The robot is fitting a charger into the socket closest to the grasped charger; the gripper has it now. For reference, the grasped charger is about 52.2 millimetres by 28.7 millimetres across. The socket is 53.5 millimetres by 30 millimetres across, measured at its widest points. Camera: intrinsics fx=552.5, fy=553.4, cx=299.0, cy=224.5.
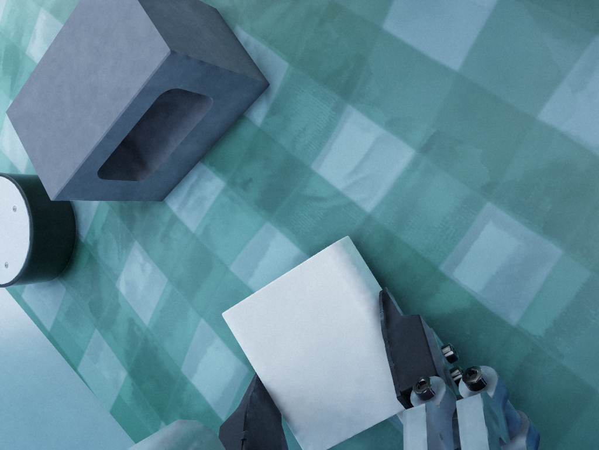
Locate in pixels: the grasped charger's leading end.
[285, 273]
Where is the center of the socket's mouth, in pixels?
[155, 138]
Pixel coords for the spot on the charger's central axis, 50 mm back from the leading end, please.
[357, 391]
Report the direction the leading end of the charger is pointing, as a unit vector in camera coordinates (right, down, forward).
[-0.53, -0.85, 0.08]
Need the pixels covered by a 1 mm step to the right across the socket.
2.5
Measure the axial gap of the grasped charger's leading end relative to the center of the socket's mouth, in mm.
77.0 mm
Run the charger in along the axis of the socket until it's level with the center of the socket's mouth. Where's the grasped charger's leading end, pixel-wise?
[187, 119]
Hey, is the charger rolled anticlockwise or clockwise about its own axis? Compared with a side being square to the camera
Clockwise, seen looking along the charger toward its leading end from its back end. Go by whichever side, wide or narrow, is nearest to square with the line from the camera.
anticlockwise
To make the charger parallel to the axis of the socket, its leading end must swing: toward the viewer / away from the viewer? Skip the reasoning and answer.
away
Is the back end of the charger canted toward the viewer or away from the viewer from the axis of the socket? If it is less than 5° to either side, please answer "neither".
away
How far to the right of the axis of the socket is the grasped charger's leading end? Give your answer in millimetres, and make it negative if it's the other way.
15.1
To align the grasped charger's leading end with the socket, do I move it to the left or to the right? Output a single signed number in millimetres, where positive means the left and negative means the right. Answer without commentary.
15.1
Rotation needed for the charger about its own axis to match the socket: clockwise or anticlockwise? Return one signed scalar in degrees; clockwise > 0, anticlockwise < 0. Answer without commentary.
-11
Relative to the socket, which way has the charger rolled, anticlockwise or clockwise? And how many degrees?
clockwise, 11°
